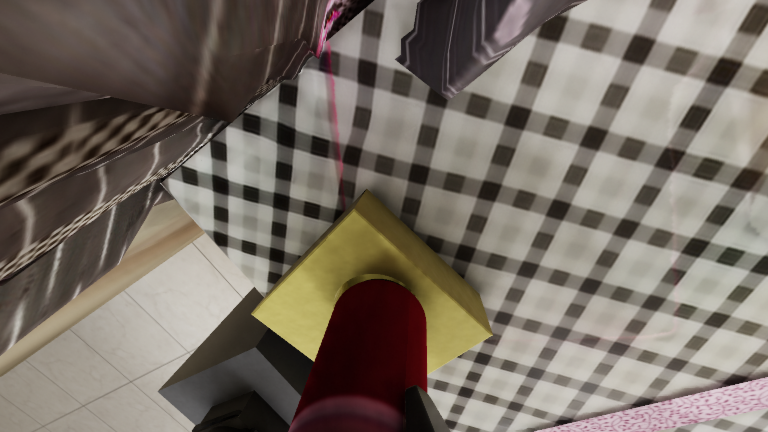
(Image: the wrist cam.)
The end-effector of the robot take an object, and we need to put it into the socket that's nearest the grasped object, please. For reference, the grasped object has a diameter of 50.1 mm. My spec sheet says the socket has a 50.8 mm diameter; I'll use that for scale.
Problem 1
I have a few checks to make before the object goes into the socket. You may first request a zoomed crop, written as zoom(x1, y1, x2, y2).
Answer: zoom(250, 202, 480, 432)
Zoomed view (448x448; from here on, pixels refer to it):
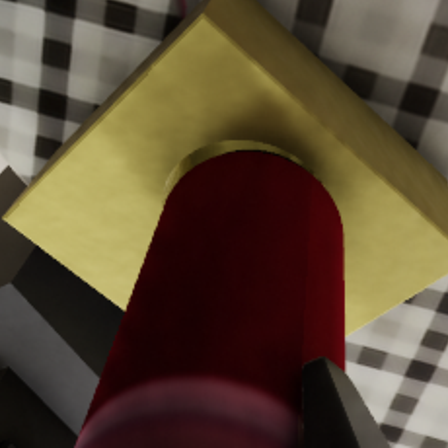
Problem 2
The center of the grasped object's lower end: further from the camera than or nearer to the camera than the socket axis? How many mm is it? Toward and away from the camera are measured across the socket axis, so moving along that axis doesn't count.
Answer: Nearer, 2.4 mm
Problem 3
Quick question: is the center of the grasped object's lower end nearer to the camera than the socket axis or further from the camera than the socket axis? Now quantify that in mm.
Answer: Nearer, 2.4 mm
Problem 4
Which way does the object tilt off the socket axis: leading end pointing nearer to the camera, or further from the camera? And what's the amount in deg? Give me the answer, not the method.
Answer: Further, 8°
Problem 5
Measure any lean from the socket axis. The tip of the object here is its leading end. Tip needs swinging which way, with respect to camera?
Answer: Toward the camera.
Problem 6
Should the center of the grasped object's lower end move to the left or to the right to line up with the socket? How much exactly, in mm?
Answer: Left, 2.5 mm
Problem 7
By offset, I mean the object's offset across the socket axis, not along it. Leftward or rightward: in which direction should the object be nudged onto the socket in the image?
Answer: Leftward
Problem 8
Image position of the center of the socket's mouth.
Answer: (246,213)
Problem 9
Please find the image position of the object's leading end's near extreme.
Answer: (267,149)
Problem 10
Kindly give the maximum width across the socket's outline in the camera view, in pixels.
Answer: 172 px
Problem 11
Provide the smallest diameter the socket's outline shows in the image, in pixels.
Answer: 136 px
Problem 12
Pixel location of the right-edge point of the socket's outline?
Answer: (330,231)
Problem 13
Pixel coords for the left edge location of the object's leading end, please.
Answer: (177,203)
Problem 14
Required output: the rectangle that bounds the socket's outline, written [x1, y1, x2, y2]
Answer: [162, 140, 332, 278]
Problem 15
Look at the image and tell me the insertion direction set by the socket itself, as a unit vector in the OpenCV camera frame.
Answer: [0.12, -0.36, 0.92]
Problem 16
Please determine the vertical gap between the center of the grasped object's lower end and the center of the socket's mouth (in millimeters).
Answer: 4.4 mm
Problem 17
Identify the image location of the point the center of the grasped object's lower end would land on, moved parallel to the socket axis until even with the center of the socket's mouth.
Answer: (255,209)
